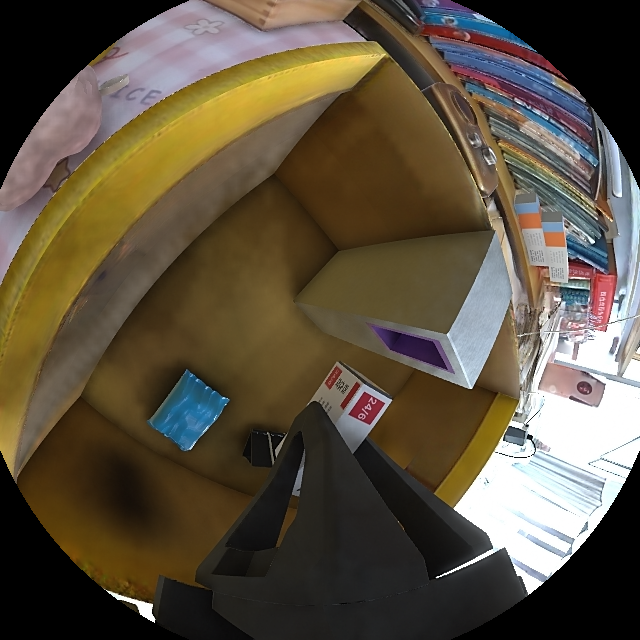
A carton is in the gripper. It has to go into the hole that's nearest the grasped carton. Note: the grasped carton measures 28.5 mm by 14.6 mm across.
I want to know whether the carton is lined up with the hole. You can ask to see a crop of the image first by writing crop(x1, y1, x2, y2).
crop(220, 290, 510, 580)
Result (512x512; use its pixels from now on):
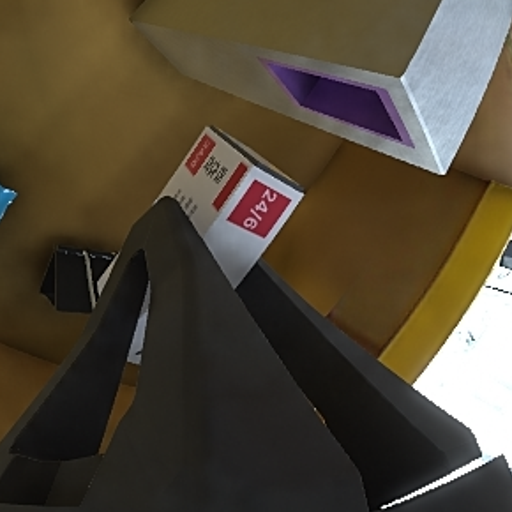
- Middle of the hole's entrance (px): [332, 99]
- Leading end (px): [253, 153]
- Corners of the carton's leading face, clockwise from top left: [208, 122], [251, 149], [307, 190], [256, 160]
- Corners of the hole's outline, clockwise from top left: [266, 62], [376, 91], [403, 141], [300, 105]
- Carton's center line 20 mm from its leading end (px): [204, 225]
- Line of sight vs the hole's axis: 70 degrees
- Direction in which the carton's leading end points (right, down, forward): [0.55, -0.83, 0.05]
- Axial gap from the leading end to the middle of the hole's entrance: 17 mm
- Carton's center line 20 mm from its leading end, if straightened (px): [197, 223]
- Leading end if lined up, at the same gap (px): [284, 167]
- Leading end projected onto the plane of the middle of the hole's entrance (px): [297, 94]
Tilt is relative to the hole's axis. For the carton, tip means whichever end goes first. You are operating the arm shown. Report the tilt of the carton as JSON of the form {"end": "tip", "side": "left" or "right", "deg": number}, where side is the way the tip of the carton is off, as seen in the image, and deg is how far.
{"end": "tip", "side": "left", "deg": 4}
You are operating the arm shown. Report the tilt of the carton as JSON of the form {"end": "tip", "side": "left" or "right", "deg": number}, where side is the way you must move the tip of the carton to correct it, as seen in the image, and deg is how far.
{"end": "tip", "side": "right", "deg": 4}
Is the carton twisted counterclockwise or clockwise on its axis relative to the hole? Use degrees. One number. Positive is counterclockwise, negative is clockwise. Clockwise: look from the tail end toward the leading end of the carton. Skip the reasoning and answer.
12
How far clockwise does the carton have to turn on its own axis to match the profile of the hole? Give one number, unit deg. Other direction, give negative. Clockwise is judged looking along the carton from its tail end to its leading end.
12
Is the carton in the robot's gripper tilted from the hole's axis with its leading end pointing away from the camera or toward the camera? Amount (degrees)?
11 degrees toward
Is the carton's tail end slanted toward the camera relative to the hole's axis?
No
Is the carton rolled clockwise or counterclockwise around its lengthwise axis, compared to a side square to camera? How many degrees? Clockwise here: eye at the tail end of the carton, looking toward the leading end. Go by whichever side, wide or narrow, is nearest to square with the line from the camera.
31 degrees clockwise
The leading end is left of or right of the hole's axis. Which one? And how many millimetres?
7 mm left
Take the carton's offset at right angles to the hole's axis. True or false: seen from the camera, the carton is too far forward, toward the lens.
False
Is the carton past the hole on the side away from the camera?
Yes
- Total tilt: 11 degrees
